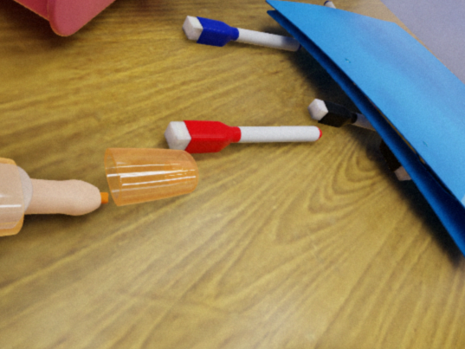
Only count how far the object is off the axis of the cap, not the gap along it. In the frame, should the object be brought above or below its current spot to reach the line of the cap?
Above
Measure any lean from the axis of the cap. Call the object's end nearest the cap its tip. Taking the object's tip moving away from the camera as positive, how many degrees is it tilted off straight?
15°
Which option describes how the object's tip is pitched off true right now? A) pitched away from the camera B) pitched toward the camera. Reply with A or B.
A
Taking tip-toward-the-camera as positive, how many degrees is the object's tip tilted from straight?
-15 degrees
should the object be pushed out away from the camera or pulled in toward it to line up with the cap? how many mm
pushed out away from the camera, 2 mm
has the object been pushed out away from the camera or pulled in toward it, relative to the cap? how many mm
pulled in toward the camera, 2 mm
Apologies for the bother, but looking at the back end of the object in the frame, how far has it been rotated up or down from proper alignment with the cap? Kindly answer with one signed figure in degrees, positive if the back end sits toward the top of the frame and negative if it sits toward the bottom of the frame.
+7°
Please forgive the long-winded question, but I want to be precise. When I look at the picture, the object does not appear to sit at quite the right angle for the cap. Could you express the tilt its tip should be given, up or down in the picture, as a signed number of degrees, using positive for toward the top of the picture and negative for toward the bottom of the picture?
+7°
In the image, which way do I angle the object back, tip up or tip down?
Tip up
